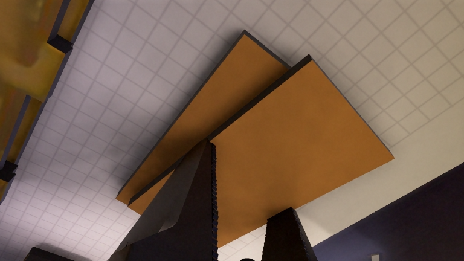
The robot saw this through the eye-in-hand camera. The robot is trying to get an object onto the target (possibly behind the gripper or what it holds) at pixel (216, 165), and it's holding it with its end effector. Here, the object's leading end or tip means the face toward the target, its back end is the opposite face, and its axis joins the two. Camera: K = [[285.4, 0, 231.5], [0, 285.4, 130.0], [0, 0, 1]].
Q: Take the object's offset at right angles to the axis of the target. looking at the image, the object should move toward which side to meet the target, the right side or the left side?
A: the left side

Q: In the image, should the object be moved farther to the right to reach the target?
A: No

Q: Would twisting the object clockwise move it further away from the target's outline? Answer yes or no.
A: Yes

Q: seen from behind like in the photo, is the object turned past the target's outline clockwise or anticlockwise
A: clockwise

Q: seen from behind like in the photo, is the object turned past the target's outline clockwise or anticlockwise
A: clockwise

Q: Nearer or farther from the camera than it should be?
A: farther

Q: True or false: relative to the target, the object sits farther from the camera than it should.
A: True
